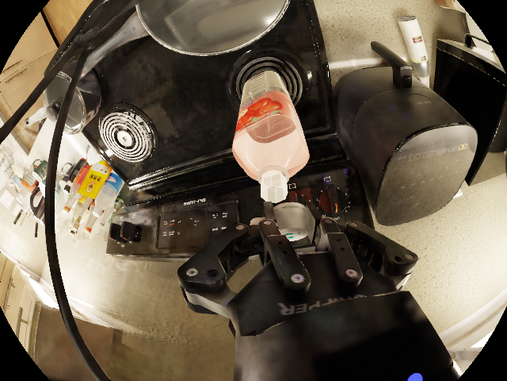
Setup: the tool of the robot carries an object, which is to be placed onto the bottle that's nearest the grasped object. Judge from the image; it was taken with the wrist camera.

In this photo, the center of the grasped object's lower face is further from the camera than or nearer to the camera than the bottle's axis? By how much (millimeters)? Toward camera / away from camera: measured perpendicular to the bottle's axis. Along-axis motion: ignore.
nearer, 0.3 mm
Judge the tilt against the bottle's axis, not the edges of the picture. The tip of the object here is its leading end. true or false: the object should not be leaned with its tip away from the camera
false
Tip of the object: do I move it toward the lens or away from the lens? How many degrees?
Away from the lens, 6°
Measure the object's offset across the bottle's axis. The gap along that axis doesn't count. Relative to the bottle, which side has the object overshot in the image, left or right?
Right
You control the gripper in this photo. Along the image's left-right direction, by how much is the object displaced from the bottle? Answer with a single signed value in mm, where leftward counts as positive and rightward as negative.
-12.2 mm
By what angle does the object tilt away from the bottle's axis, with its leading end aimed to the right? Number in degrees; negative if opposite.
-1
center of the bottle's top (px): (273, 194)
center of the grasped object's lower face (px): (288, 211)
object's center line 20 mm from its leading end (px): (290, 232)
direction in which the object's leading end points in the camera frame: [0.00, -0.82, 0.58]
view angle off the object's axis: 62°
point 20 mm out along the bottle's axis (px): (274, 212)
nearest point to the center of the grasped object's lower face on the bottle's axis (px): (274, 212)
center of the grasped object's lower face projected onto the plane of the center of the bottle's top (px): (286, 193)
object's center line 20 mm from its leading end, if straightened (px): (290, 231)
